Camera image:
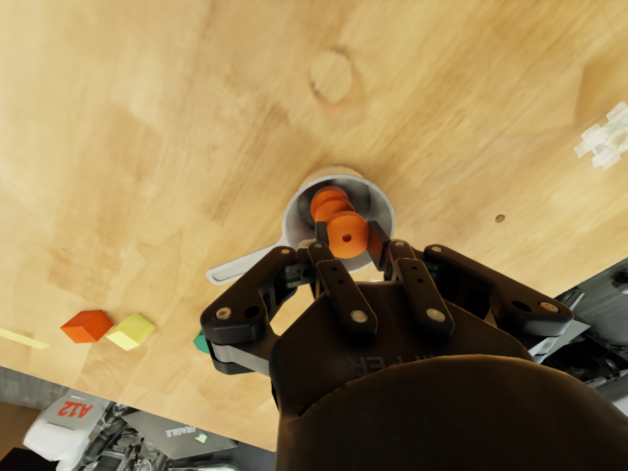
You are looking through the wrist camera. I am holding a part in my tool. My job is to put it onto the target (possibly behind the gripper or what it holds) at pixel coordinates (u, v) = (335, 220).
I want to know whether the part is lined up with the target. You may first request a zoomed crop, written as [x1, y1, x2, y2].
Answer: [290, 170, 410, 290]
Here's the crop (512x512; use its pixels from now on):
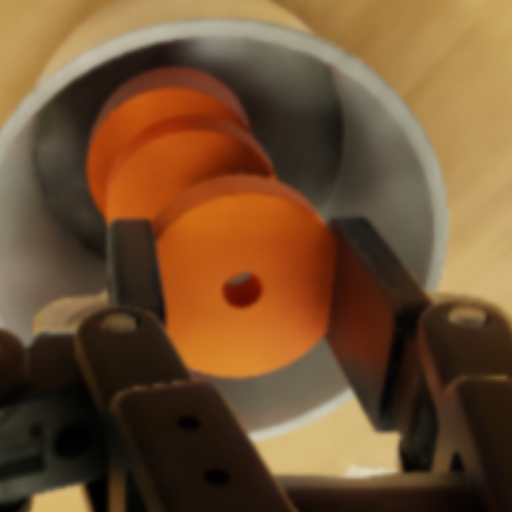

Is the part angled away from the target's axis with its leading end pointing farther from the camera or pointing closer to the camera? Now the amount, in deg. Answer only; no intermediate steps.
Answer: 2° farther

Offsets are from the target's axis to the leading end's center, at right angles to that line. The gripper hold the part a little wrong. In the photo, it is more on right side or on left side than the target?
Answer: Right side

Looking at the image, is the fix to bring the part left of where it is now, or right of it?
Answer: The fix is to bring it left.
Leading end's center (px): (233, 266)
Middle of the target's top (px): (193, 213)
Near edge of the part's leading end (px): (217, 176)
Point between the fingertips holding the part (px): (234, 264)
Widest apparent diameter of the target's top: 178 px
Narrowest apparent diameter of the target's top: 158 px
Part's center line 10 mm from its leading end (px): (242, 290)
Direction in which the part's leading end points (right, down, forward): [-0.03, -0.43, 0.90]
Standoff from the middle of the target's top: 22.0 mm
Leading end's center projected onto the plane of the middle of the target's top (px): (223, 217)
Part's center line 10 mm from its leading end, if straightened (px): (239, 292)
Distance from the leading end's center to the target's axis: 6.2 mm
